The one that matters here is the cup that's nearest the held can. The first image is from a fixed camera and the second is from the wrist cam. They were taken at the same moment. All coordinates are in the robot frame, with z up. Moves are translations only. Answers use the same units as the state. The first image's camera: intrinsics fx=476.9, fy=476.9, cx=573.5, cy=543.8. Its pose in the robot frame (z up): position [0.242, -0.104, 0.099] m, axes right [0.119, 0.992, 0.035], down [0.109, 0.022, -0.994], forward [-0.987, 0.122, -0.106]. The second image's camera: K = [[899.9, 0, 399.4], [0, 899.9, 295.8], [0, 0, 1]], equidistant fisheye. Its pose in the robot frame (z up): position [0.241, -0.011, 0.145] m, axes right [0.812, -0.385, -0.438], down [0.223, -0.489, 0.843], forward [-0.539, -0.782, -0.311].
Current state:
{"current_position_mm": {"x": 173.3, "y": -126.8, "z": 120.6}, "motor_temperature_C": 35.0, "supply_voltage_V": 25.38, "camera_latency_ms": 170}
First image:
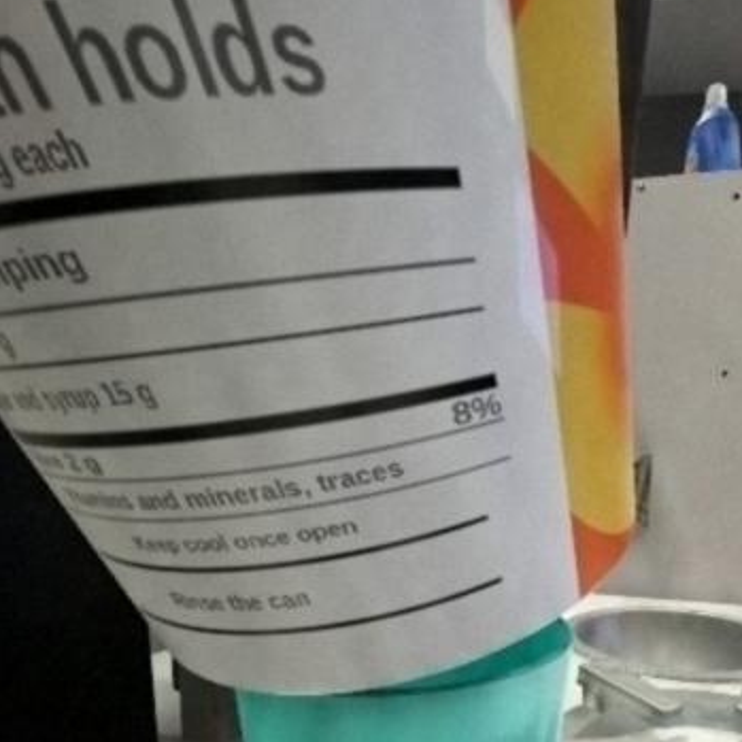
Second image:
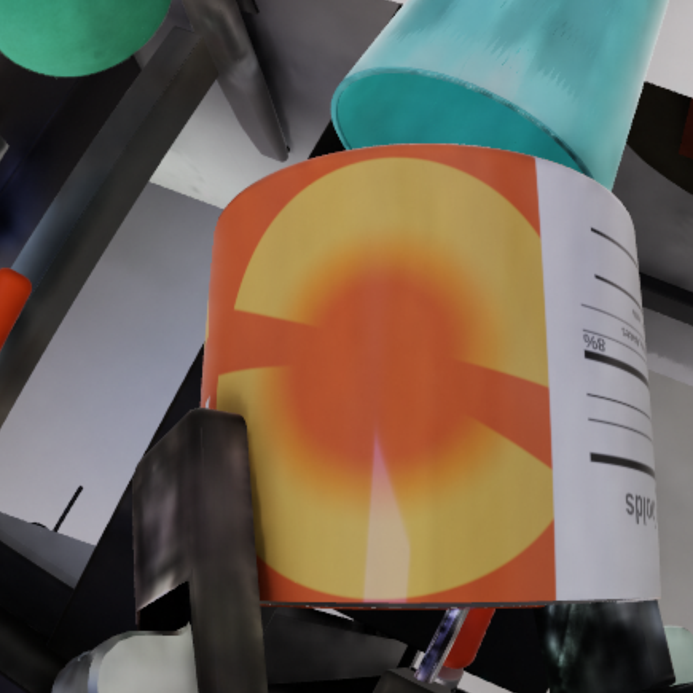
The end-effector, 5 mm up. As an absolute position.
{"x": 173.3, "y": -126.8, "z": 125.6}
